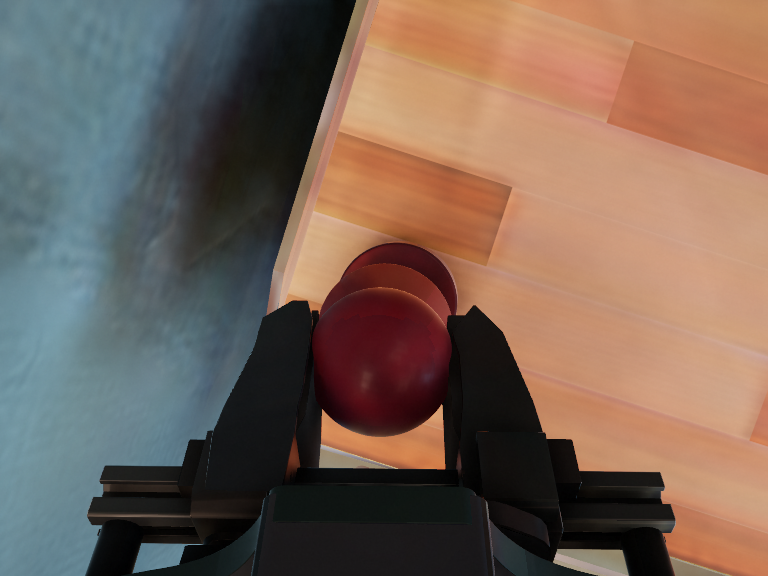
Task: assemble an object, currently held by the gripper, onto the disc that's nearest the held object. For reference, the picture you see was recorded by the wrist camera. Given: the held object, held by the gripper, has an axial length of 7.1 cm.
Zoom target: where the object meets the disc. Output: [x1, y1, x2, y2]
[250, 190, 490, 430]
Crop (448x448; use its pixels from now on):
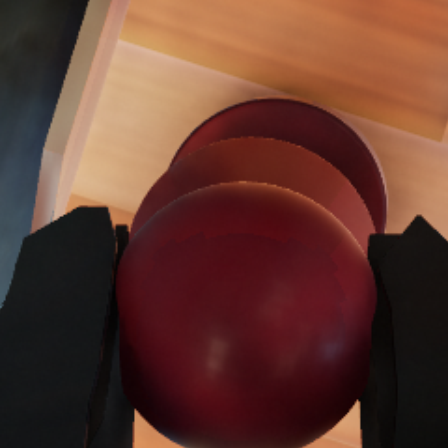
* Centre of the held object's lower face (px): (252, 263)
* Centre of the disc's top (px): (273, 212)
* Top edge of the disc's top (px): (273, 97)
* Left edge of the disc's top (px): (158, 212)
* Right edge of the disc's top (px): (388, 212)
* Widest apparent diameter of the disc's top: 230 px
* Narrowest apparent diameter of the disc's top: 224 px
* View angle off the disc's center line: 5.5°
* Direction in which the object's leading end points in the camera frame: [0.02, -0.05, 1.00]
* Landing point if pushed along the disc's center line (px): (254, 242)

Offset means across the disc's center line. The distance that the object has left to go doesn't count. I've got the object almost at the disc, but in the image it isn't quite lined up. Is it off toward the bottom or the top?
bottom

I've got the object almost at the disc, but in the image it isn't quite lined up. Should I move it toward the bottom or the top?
top

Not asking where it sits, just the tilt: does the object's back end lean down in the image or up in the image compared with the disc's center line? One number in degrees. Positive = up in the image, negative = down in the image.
+1.1
